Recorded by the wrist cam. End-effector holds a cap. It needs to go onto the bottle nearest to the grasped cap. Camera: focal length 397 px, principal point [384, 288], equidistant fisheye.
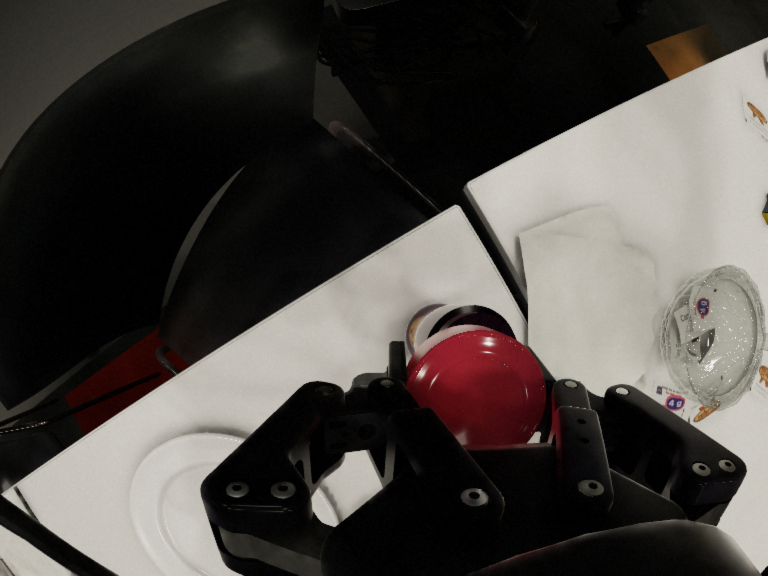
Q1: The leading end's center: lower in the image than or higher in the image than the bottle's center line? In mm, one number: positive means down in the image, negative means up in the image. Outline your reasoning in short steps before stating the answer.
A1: Leading end at [466, 388], bottle at [478, 356]
Gap along the axis ≈ 35.3 mm
Pushed straight on, it lands at [447, 372]
Its miss has a component of 14.2 px down in the image
Scale that way ≈ 2.07 px/mm
Offset = 14.2 / 2.07 = 6.9 mm
Answer: 6.9

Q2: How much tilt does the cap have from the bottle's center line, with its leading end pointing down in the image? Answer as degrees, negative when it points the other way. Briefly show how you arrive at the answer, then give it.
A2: Leading end at [466, 388]
20 mm back along its center line: [477, 403]
If it were straight, that would be at [480, 401]
The difference has a component of 1.7 px down in the image
At about 2.84 px/mm, that's 1.7 / 2.84 = 0.6 mm
Its back end leans asin(0.6 / 20) = 2° that way, so its leading end points up in the image
Answer: -2

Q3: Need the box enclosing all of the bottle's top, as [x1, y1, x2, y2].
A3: [435, 313, 518, 399]

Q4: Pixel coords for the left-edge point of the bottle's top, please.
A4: [434, 358]

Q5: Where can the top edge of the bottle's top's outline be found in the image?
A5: [479, 312]

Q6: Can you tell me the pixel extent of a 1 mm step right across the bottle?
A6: 2.0

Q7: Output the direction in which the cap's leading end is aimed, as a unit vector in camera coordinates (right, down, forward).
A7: [0.02, 0.00, 1.00]

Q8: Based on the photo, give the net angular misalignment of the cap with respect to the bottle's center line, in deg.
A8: 4°
